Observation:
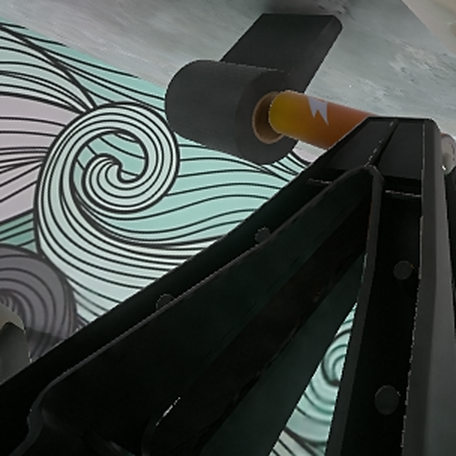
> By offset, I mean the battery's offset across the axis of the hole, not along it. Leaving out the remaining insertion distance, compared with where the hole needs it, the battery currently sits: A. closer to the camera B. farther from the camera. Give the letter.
A

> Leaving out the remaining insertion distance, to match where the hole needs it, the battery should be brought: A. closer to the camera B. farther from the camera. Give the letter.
B

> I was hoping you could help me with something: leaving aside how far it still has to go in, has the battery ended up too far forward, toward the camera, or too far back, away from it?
forward

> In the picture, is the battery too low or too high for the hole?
It's too high in the picture.

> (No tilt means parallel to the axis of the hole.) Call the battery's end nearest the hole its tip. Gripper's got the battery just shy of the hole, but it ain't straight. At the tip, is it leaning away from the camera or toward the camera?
Toward

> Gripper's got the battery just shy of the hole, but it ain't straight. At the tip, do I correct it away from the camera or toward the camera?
Away

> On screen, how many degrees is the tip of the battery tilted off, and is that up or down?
3°, up

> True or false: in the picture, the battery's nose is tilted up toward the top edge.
True

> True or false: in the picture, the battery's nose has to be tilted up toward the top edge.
False
